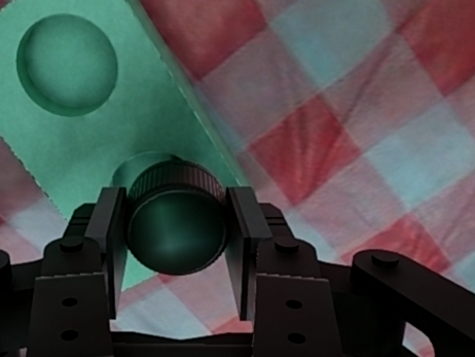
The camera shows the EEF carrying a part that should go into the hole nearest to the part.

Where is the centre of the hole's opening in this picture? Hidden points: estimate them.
x=155, y=195
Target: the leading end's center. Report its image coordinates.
x=176, y=204
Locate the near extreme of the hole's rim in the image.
x=158, y=151
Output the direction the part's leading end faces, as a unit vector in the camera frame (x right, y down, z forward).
[0.05, -0.45, 0.89]
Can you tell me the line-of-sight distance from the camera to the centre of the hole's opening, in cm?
17.8 cm
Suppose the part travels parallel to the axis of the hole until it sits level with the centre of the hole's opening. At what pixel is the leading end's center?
x=176, y=186
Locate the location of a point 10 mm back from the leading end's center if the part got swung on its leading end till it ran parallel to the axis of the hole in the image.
x=175, y=220
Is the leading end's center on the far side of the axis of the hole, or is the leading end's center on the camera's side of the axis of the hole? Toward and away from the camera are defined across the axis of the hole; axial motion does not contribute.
camera's side
